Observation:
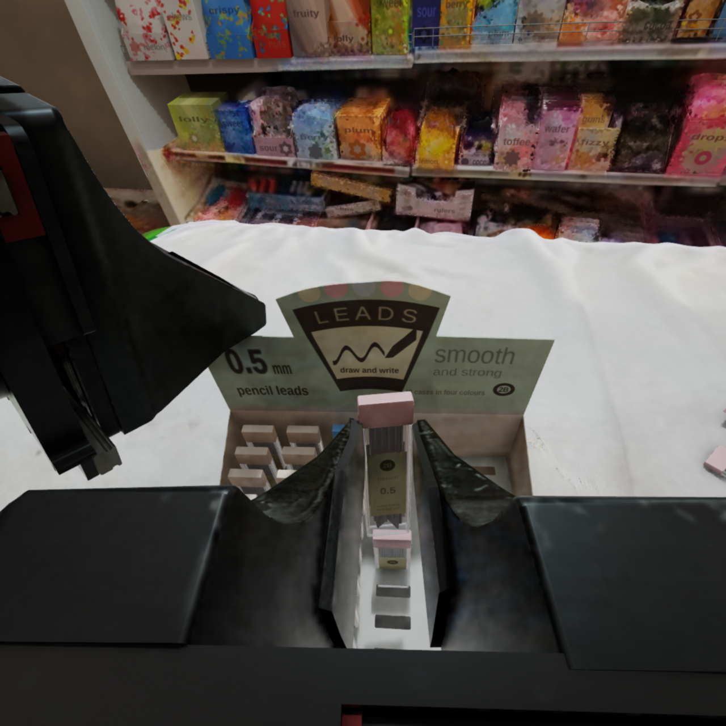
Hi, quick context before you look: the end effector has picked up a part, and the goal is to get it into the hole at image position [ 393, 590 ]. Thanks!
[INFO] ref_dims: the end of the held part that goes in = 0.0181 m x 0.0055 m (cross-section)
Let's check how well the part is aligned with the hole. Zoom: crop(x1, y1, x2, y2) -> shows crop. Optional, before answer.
crop(250, 400, 500, 650)
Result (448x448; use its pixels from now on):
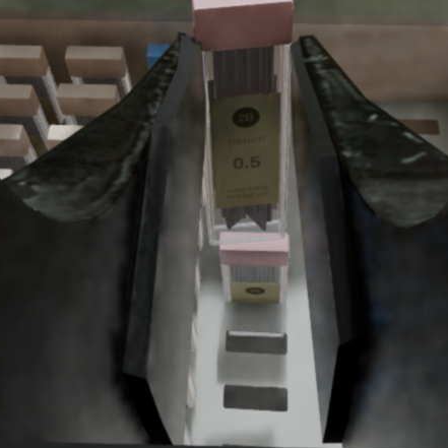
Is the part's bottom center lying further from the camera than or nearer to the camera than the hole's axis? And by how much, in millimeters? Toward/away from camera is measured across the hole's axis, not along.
7.7 mm further
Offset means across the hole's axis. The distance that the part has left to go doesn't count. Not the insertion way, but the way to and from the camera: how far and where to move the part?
7.7 mm closer to the camera
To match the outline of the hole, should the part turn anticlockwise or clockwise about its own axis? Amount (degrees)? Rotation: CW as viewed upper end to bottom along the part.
9° clockwise
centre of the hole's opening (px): [256, 342]
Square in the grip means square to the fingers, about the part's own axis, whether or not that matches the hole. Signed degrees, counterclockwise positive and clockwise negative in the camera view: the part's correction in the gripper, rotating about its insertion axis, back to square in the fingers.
-7°
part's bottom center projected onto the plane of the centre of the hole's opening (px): [250, 313]
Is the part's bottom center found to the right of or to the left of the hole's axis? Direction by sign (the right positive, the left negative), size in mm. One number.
-1.5
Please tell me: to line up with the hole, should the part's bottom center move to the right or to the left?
right
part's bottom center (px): [246, 233]
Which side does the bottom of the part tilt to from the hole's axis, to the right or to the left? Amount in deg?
1° left
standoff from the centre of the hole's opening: 59.4 mm
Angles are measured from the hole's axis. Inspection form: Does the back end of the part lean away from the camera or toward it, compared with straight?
The back end leans 12° away from the camera.
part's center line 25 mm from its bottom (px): [245, 165]
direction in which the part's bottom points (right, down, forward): [0.04, 0.81, 0.58]
